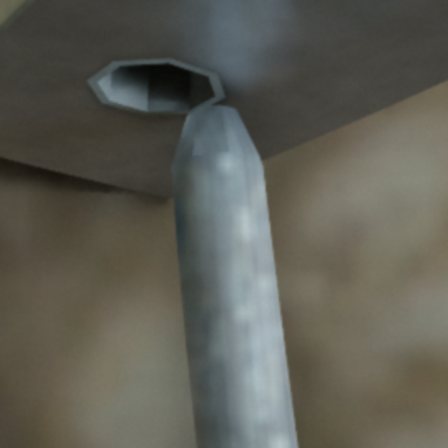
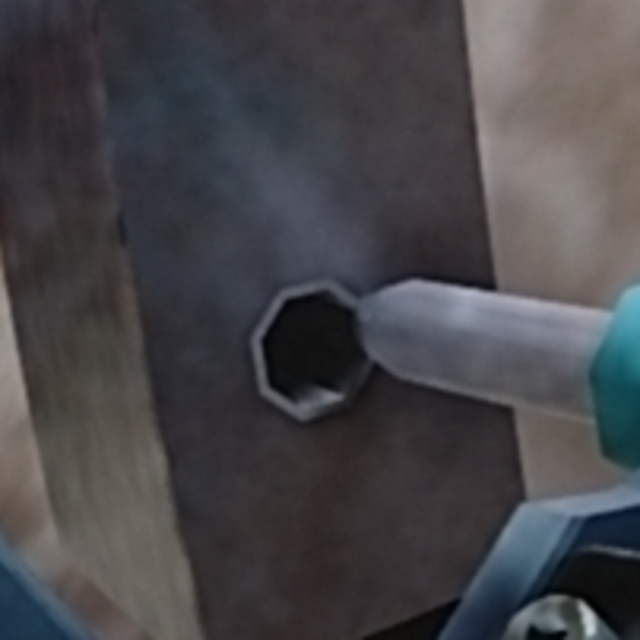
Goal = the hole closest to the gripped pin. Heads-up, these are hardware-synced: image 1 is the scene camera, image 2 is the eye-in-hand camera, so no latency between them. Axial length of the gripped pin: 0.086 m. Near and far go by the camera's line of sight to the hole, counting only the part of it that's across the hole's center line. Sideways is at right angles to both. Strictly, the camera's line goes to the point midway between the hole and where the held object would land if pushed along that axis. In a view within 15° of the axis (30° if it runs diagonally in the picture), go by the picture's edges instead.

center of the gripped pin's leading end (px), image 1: (212, 113)
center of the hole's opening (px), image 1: (156, 89)
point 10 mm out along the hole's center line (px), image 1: (153, 180)
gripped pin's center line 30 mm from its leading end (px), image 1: (242, 400)
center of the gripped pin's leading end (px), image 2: (370, 320)
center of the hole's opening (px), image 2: (315, 349)
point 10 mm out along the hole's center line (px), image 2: (366, 370)
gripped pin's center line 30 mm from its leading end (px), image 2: (574, 363)
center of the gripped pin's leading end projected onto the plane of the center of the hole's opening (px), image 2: (361, 317)
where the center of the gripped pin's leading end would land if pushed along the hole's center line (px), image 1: (213, 97)

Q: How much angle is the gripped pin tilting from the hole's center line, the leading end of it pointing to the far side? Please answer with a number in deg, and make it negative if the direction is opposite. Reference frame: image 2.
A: -3

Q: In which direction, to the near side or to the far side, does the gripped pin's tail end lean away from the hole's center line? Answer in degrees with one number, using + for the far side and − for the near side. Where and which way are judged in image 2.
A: 3

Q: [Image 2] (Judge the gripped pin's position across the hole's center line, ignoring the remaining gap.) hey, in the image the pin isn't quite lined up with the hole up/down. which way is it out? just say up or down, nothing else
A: up

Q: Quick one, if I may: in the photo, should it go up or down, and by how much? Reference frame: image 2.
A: Down, 5 mm

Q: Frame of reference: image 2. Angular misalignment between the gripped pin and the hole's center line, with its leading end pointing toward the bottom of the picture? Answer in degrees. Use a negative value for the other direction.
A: 4

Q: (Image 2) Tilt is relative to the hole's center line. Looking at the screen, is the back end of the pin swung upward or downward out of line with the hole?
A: upward

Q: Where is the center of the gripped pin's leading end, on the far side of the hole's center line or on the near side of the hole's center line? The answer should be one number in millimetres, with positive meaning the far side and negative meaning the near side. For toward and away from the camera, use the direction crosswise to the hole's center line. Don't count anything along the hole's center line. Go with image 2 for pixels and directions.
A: 4

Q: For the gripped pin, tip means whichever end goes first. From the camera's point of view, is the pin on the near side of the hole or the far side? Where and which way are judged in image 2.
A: The far side.
